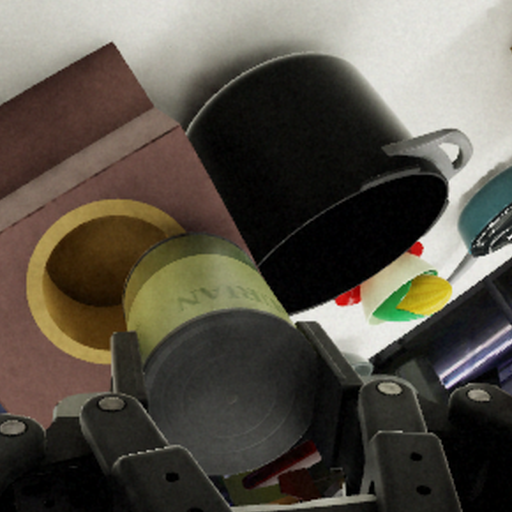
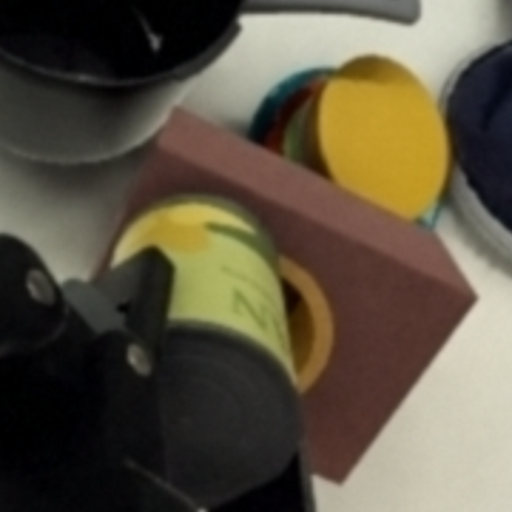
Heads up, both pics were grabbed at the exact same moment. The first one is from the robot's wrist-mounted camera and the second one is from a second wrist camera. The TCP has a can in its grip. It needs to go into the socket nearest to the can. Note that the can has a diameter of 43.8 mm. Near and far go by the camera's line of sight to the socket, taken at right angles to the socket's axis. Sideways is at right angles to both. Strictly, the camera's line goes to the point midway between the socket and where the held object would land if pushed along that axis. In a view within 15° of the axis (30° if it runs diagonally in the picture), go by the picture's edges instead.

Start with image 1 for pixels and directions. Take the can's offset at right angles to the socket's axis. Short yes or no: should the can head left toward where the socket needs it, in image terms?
Yes

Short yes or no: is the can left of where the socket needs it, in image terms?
No

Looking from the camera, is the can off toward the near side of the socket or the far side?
Far side

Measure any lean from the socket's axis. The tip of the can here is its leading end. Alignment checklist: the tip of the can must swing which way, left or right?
left
